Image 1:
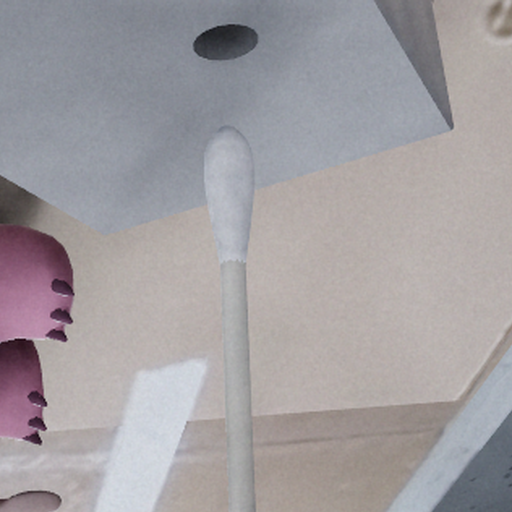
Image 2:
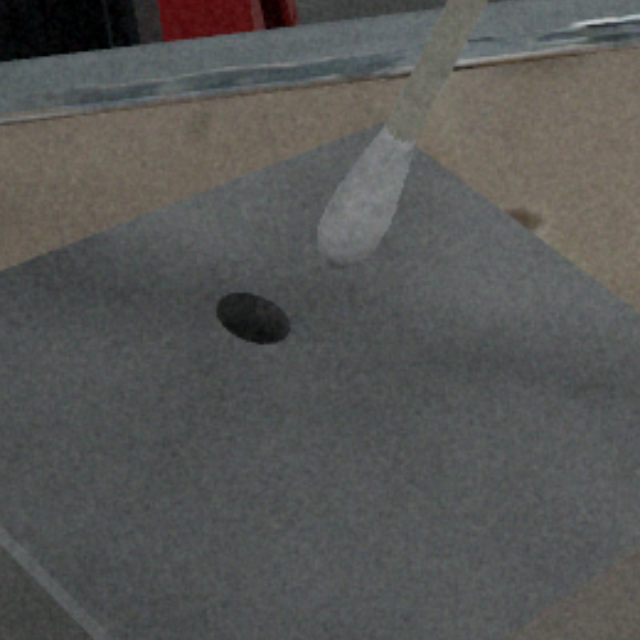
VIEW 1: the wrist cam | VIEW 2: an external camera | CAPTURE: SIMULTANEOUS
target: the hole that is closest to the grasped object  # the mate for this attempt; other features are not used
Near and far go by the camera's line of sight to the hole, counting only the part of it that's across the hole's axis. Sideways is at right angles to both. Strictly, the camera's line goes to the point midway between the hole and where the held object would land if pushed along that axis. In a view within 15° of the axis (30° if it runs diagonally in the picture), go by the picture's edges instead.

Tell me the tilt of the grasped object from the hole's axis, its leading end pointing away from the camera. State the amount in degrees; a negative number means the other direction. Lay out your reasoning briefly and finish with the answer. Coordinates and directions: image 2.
If it were straight, the grasped object would be seen about 55° from end-on
It's seen about 51° from end-on
Its tail end leans 55 - 51 = 4° closer to the camera, so its leading end points farther from the camera
Final answer: 4
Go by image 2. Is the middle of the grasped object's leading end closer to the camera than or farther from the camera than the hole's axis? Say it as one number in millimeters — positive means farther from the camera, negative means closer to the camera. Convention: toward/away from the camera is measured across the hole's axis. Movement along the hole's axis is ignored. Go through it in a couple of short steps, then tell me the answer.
Image 2: leading end at (333, 263), hole at (253, 318)
Image 1: leading end at (227, 127), hole at (225, 42)
Let g be the gap along the axis, d the offset away from image 2's camera, and s the offset to the right in image 2
s ≈ 4.2 mm
In image 2 it looks 6.2 mm out along the axis: 0.8 g + 0.6 d - 0.01 s = 6.2
In image 1 it looks -1.0 mm across the axis (right is positive): 0.75 d - 0.66 s = -1.0
Solving: g = 6.0 mm, d = 2.4 mm
Final answer: 2.4
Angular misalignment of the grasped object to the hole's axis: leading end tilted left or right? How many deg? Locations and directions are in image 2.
Left, 3°
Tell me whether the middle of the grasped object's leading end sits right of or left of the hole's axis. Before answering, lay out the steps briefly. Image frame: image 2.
Leading end at (333, 263), hole at (253, 318)
Gap along the axis ≈ 6.0 mm
Pushed straight in, it lands at (309, 321)
Its miss has a component of 53.0 px right
Scale that way ≈ 12.51 px/mm
Offset = 53.0 / 12.51 = 4.2 mm
Final answer: Right
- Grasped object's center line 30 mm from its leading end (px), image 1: (239, 430)
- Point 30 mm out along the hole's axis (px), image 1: (270, 350)
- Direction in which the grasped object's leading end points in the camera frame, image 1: [-0.04, -0.98, 0.18]
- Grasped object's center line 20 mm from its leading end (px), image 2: (434, 66)
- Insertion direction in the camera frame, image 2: [-0.21, 0.72, 0.67]
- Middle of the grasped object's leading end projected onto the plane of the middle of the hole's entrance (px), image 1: (219, 70)
